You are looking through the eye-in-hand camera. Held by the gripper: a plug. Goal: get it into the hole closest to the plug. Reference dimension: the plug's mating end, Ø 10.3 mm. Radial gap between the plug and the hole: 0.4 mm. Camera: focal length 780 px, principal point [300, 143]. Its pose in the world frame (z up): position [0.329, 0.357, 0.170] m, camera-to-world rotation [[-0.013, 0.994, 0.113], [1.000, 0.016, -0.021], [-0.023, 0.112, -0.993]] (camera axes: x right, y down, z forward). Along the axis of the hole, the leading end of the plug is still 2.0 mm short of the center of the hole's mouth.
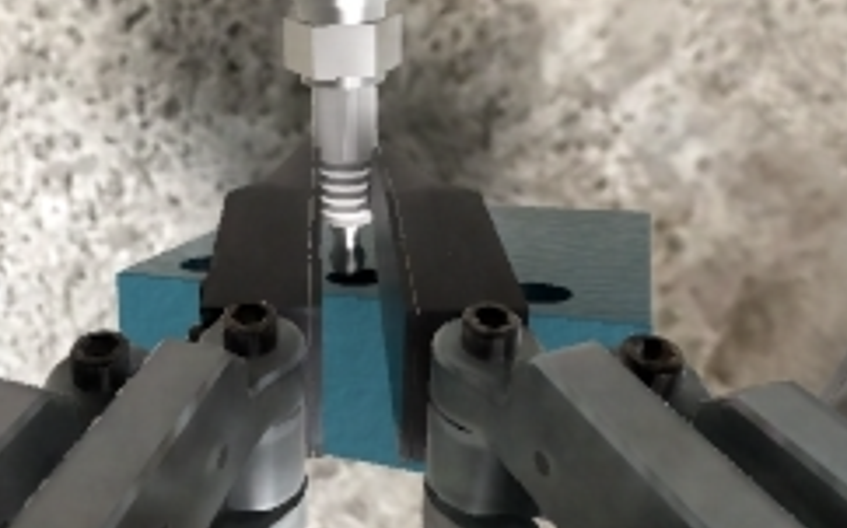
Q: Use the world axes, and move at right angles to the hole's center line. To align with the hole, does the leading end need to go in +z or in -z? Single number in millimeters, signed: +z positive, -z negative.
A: 0
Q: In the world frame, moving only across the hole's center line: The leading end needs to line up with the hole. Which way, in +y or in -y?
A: +y
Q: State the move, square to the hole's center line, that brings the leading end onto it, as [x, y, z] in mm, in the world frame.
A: [-0.1, 1.6, 0.0]
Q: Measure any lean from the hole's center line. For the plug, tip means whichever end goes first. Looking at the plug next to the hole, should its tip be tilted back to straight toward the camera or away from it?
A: Its tip should be tilted back toward the camera.
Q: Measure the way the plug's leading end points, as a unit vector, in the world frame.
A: [0.97, 0.05, -0.22]
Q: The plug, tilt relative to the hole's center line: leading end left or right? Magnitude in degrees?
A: left, 0.2°
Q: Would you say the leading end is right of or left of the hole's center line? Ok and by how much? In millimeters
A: left, 2 mm
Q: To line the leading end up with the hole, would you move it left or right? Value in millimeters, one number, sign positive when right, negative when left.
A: 2
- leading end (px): [348, 266]
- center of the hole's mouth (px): [357, 276]
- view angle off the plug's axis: 61.8°
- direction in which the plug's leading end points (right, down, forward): [0.04, 0.94, 0.33]
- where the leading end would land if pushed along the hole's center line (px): [348, 277]
